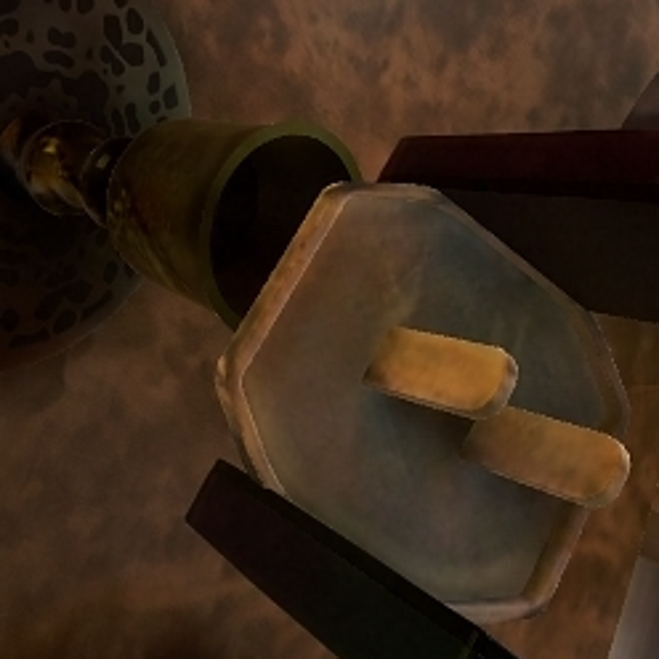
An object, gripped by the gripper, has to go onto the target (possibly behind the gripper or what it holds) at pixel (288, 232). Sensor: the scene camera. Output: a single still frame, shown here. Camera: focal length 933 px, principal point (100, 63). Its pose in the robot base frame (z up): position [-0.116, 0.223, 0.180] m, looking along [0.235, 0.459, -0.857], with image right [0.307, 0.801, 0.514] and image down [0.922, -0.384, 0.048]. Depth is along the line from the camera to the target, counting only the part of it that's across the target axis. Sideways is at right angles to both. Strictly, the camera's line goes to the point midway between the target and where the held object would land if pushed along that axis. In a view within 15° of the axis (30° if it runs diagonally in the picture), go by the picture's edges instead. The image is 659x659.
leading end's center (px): (420, 391)
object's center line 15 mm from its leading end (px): (528, 423)
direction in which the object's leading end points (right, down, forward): [-0.27, 0.16, 0.95]
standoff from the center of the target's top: 30.1 mm
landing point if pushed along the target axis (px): (228, 308)
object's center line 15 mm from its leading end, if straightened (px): (563, 453)
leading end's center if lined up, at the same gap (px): (487, 291)

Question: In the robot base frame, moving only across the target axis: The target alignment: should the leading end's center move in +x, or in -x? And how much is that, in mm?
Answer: -x, 4.4 mm

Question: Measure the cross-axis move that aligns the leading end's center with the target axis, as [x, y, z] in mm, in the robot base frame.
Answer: [-4.4, 12.3, 0.0]

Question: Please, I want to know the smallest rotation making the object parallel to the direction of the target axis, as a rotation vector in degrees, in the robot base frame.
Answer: [-9, 17, 0]

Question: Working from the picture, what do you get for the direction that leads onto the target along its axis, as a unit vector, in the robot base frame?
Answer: [0.00, 0.00, -1.00]

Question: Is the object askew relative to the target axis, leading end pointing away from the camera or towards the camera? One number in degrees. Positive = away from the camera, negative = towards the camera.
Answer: 18

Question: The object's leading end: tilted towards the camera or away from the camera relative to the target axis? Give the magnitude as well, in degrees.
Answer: away, 18°

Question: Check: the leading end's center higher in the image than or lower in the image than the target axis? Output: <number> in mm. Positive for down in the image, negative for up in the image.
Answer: 11.7

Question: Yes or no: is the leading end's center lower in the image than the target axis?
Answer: yes

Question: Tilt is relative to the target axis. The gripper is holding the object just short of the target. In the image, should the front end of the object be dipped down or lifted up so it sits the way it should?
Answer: up

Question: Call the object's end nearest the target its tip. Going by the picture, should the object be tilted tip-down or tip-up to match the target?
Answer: tip-up

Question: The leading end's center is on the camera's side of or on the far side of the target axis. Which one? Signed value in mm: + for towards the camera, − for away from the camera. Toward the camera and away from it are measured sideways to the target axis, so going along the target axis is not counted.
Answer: 5.9

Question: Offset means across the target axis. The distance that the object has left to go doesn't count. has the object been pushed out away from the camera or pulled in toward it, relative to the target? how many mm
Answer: pulled in toward the camera, 5.9 mm
